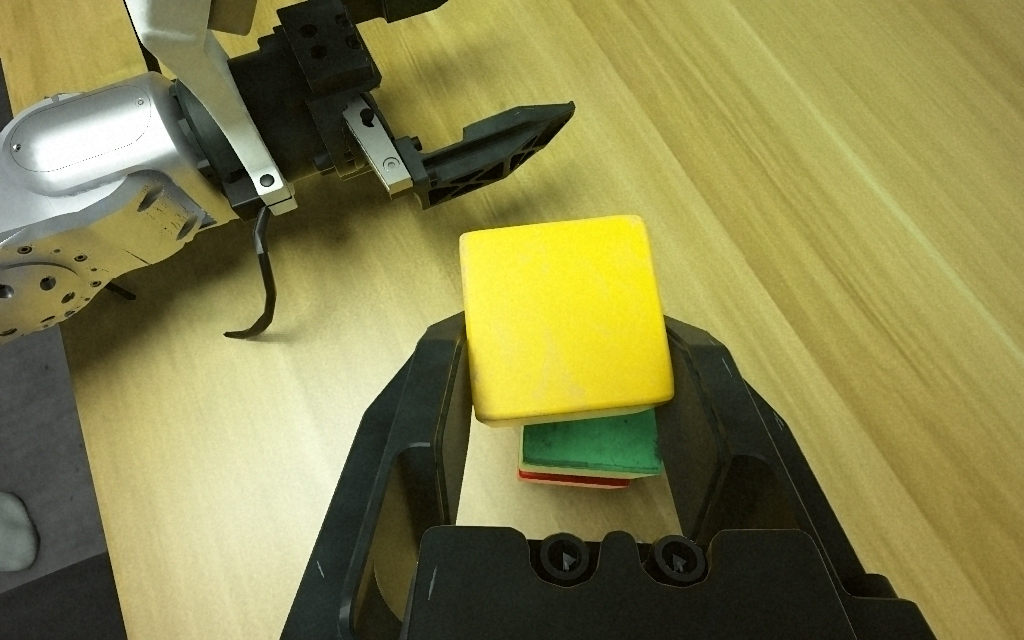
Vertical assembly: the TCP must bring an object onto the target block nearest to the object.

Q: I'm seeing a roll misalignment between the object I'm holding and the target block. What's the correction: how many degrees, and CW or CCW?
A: 10° CW
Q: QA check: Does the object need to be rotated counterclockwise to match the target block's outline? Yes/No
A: No
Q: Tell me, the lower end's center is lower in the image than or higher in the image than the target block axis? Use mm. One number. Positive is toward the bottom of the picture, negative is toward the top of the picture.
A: -11.8
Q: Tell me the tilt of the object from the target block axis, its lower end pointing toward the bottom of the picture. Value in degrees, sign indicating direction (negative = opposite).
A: -5
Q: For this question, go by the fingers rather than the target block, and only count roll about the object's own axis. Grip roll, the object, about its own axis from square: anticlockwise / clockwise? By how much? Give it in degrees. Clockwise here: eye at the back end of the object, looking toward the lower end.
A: Anticlockwise, 8°
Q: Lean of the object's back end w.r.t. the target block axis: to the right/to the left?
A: Left
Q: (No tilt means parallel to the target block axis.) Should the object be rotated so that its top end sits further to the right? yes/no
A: yes
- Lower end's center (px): [554, 348]
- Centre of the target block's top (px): [594, 398]
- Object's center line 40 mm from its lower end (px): [563, 311]
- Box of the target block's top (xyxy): [521, 328, 665, 475]
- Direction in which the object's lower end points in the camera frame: [0.04, 0.24, 0.97]
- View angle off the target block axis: 14°
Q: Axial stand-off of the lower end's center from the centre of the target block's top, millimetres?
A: Can't tell exactly from nearly end-on: probably 7 to 23 mm. A look from the side would settle it.
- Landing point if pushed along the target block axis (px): [551, 359]
